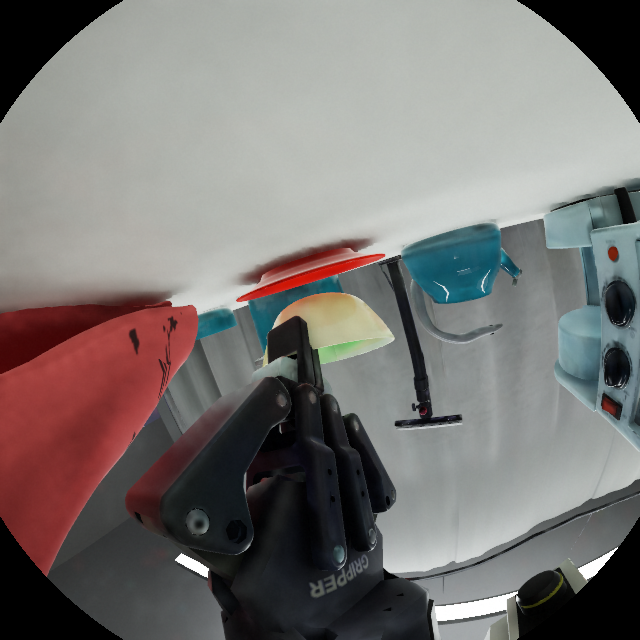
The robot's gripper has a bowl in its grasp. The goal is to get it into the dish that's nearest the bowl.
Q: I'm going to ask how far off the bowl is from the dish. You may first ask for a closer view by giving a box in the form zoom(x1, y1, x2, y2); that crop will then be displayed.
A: zoom(200, 190, 420, 410)
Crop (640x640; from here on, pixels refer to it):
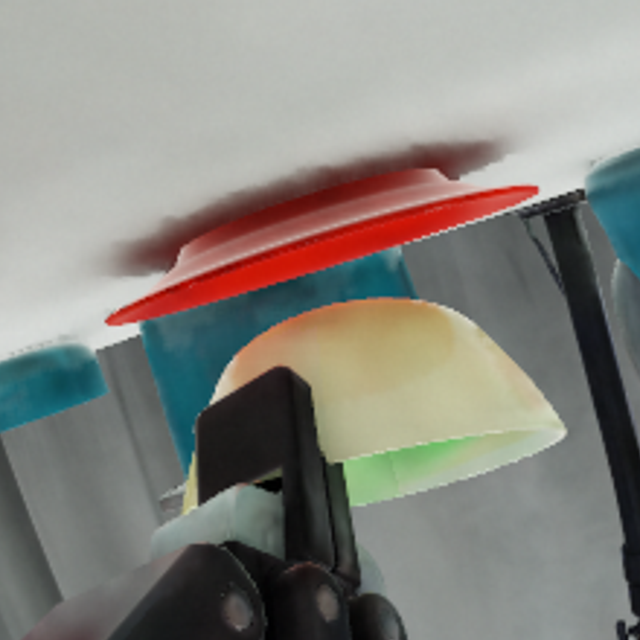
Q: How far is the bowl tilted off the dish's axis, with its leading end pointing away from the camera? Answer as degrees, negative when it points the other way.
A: 22
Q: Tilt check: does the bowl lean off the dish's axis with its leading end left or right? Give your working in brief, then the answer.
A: Leading end at x=340, y=325
30 mm back along its center line: x=369, y=457
If it were straight, that would be at x=380, y=452
The difference has a component of 11.8 px left
At about 4.56 px/mm, that's 11.8 / 4.56 = 2.6 mm
Its tail end leans asin(2.6 / 30) = 5° that way, so its leading end points right
Answer: right
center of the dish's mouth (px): x=317, y=258
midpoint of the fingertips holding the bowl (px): x=264, y=403
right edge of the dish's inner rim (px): x=500, y=203
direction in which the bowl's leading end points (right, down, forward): [-0.21, -0.94, 0.26]
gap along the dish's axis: 15.8 mm
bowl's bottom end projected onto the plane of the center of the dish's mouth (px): x=319, y=258
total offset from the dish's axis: 0.5 mm
